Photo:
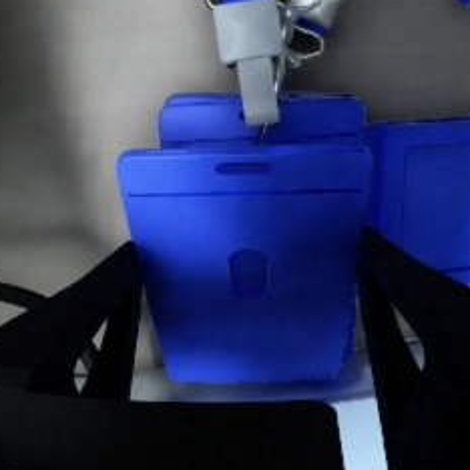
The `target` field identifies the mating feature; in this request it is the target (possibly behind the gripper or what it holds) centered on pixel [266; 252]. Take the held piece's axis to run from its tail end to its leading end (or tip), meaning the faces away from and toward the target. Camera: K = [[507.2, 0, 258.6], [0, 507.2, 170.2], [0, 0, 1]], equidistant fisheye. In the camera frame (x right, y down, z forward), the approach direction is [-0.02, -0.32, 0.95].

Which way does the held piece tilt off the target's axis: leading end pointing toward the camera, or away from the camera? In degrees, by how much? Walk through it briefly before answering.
If it were straight, the held piece would be seen about 32° from end-on
It's seen about 48° from end-on
Its tail end leans 48 - 32 = 16° away from the camera, so its leading end points toward the camera
Final answer: Toward, 16°

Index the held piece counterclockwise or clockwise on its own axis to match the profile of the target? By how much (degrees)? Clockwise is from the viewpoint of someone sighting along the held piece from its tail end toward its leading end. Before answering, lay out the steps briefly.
Across its leading end, its midline runs from [147, 286] to [352, 282]
Matched to the target, that would run from [147, 287] to [352, 281]
So it's rolled about 1° clockwise
Final answer: Counterclockwise, 1°

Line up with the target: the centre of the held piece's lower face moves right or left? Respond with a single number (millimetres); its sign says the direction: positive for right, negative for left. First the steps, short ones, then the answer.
Leading end at [249, 286], target at [266, 252]
Gap along the axis ≈ 19.0 mm
Pushed straight on, it lands at [249, 258]
Its miss has a component of 17.7 px left
Scale that way ≈ 2.75 px/mm
Offset = 17.7 / 2.75 = 6.4 mm
Final answer: 6.4

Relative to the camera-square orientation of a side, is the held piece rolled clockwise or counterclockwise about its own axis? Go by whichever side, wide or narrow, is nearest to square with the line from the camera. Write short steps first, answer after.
Across its leading end, its midline runs from [147, 286] to [352, 282]
Square to the camera, that would run from [146, 284] to [352, 284]
So it's rolled about 2° counterclockwise
Final answer: Counterclockwise

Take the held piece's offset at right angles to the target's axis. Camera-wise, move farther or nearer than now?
Nearer

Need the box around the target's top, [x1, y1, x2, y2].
[155, 97, 365, 370]

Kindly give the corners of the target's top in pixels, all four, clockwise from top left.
[155, 105], [365, 97], [353, 362], [187, 370]

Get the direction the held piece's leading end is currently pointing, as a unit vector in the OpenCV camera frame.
[-0.01, -0.58, 0.82]

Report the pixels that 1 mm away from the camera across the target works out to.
2.4

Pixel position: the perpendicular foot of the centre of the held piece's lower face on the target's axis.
[268, 278]
